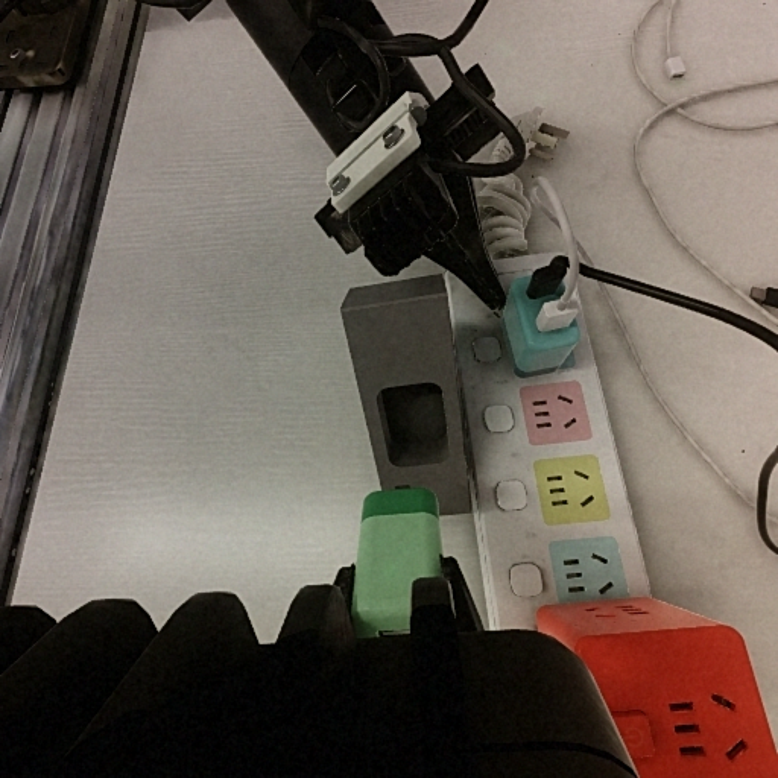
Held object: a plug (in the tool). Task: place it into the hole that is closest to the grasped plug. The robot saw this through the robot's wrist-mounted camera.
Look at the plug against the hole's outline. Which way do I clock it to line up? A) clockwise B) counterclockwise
B
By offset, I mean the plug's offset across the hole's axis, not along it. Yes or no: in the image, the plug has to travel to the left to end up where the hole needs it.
No
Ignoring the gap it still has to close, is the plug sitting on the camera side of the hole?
No
